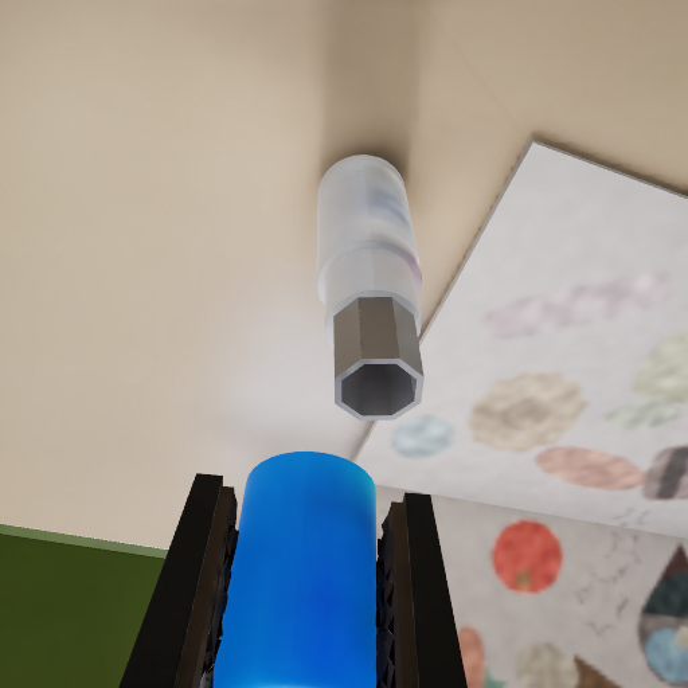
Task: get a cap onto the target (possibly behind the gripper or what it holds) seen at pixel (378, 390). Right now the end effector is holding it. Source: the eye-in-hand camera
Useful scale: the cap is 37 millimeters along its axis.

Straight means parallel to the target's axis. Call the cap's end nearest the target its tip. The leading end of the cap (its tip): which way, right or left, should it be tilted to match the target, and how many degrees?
Left, 3.3°
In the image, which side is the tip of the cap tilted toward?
Right
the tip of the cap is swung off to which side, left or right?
right
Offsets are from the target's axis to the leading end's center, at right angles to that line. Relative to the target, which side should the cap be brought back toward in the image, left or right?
Right
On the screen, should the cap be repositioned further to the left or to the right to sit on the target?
It should be repositioned further to the right.
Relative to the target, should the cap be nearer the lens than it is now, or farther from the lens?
Nearer
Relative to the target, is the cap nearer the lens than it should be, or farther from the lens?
Farther
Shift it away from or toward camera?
Toward
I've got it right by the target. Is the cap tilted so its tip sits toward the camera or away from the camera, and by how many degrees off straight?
Tip toward the camera, 2.2°
